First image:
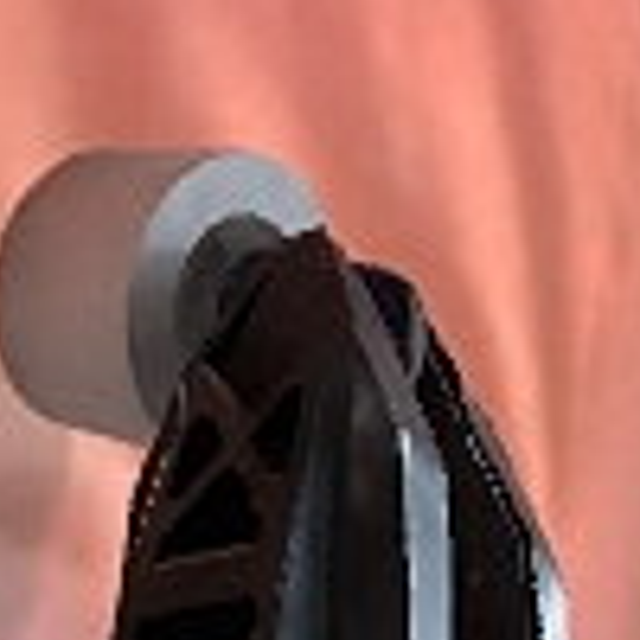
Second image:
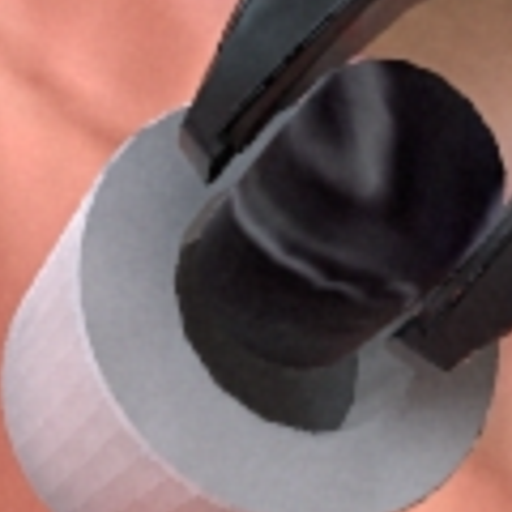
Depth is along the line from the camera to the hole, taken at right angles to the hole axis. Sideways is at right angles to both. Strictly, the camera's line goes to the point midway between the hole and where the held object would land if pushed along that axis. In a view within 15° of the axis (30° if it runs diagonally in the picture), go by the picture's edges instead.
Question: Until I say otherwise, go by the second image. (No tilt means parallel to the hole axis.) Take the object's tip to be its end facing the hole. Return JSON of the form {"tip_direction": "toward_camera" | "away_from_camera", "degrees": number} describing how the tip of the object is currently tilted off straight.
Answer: {"tip_direction": "toward_camera", "degrees": 3}

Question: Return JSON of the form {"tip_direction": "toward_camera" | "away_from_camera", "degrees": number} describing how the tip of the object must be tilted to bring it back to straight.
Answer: {"tip_direction": "away_from_camera", "degrees": 3}

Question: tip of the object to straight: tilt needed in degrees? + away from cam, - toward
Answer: +3°

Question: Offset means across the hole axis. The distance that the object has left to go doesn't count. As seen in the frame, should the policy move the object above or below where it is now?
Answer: Below

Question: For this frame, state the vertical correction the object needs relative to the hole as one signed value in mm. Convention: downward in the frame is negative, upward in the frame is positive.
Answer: -2 mm
